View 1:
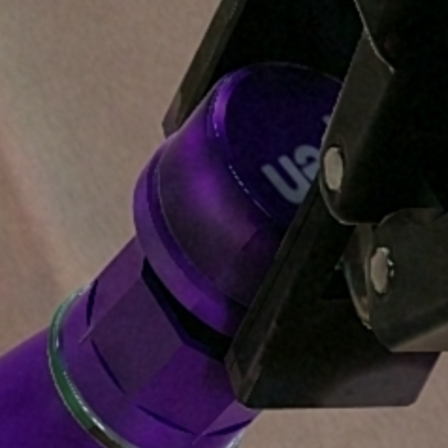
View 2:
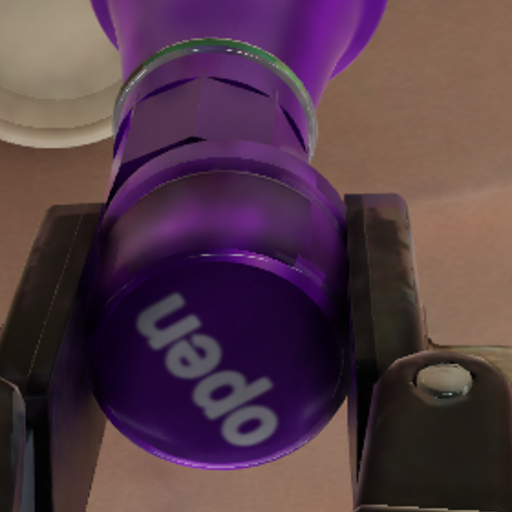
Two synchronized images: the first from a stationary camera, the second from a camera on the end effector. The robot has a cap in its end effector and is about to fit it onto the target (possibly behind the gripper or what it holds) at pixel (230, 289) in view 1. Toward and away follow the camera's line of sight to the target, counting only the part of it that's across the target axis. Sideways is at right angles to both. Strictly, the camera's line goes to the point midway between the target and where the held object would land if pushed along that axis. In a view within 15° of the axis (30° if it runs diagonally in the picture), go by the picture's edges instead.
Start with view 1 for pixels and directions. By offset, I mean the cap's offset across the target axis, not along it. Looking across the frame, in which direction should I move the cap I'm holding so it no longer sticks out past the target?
To the right.
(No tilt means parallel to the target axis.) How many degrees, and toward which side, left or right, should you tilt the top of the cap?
2.9 degrees, right
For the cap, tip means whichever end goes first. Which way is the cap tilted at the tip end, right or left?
Right
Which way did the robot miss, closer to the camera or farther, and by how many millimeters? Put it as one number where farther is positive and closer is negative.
+3 mm
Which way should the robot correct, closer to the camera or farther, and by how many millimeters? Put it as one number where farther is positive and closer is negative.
-3 mm
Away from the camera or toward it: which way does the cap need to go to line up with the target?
toward
